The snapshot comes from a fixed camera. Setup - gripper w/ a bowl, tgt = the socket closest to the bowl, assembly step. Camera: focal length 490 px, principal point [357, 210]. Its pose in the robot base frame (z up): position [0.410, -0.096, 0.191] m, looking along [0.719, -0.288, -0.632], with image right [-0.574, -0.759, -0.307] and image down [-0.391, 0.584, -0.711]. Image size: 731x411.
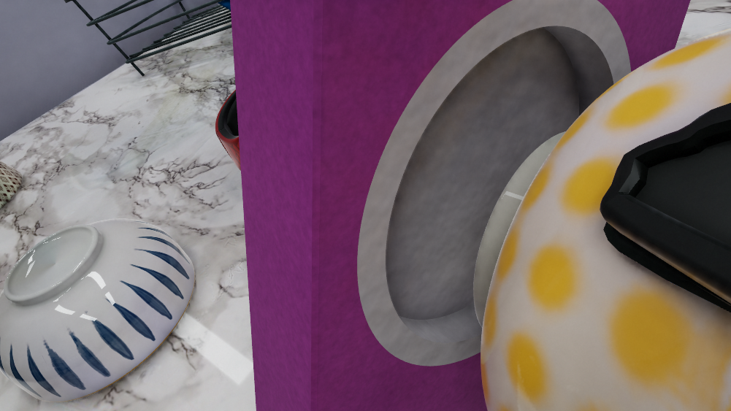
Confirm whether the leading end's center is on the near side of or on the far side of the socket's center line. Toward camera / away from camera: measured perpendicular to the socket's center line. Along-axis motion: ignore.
Far side
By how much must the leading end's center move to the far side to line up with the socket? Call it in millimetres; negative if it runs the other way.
-11.6
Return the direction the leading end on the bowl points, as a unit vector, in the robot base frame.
[1.00, 0.09, -0.03]
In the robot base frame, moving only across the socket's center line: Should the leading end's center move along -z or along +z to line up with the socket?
+z
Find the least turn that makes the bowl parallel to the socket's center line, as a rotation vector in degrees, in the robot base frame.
[0, -2, -5]
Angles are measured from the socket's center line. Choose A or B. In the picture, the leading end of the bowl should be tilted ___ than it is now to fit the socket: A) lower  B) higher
B
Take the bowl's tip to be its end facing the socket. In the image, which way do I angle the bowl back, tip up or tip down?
Tip up
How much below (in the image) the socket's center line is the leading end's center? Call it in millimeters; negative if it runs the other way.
5.2
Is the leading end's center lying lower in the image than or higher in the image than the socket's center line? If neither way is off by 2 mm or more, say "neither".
Lower
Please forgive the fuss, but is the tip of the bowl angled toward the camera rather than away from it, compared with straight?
Yes
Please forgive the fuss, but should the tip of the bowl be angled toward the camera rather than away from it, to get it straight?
No
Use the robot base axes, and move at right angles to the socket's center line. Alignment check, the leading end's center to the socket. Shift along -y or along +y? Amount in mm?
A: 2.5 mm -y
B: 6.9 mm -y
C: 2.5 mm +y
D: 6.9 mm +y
C
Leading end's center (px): [541, 238]
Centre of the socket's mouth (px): [515, 201]
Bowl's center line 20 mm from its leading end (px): [624, 271]
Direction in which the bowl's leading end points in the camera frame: [-0.63, -0.32, 0.71]
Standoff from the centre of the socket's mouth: 4.2 mm
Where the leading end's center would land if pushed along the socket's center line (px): [527, 231]
